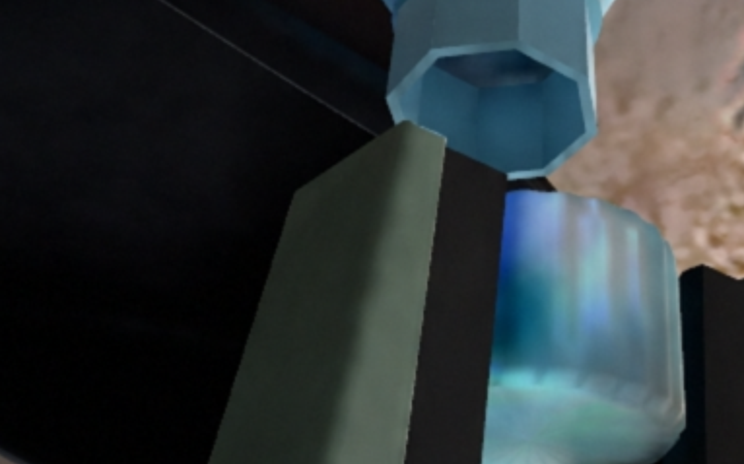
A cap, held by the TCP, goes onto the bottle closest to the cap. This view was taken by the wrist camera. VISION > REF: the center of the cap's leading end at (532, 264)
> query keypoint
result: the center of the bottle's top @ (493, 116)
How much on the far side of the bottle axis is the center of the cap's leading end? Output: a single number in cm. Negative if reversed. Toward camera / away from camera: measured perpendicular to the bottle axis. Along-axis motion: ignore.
+0.14

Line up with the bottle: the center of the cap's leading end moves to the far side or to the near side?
near side

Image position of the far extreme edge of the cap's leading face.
(529, 326)

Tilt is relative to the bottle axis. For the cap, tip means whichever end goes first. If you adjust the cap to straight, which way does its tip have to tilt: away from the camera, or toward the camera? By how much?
Away from the camera, 7.1 degrees

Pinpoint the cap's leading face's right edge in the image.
(675, 268)

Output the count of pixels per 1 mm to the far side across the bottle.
5.5

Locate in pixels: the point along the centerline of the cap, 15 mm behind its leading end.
(530, 394)

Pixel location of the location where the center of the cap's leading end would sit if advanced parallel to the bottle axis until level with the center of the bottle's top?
(533, 124)

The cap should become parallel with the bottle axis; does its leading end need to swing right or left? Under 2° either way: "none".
none

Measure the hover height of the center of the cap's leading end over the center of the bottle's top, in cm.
2.10 cm

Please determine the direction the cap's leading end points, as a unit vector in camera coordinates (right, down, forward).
[0.02, -0.79, 0.61]

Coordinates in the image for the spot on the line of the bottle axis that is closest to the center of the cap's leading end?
(487, 255)
